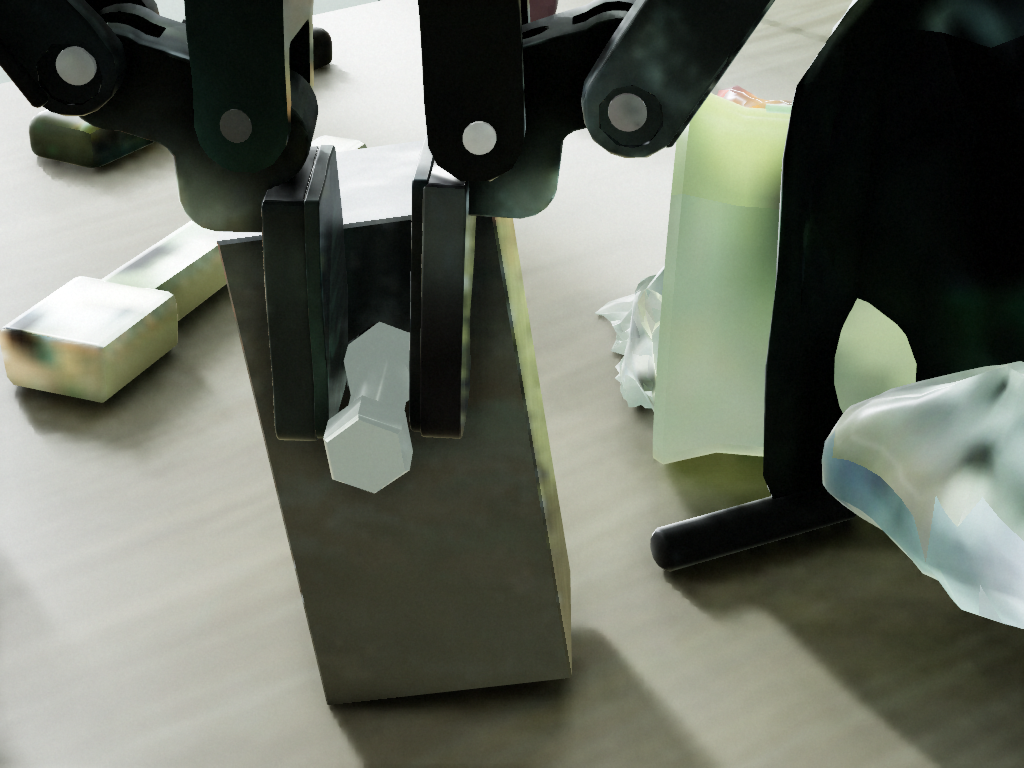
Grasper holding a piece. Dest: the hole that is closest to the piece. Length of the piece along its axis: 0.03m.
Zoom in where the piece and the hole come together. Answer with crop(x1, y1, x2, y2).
crop(300, 200, 580, 480)
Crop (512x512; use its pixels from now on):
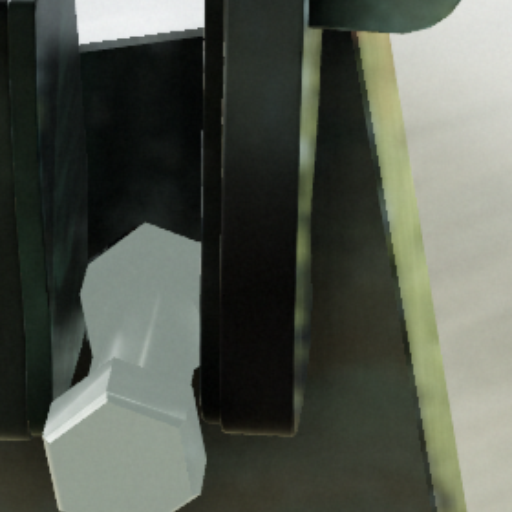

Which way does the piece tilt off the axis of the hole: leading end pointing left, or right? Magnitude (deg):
Right, 1.0 degrees

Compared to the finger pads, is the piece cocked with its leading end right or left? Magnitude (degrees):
0.0 degrees

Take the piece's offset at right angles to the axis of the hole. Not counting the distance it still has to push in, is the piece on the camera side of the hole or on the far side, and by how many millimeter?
On the camera side, 1.9 mm.

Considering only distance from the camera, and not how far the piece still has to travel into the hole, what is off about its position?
It is too close to the camera
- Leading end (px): (159,288)
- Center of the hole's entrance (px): (149,299)
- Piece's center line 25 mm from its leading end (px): (127,437)
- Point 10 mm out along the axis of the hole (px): (138,357)
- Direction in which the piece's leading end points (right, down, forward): [0.03, -0.44, 0.90]
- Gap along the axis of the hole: 1.5 mm
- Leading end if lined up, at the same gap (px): (147,307)
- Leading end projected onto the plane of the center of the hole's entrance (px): (161,279)
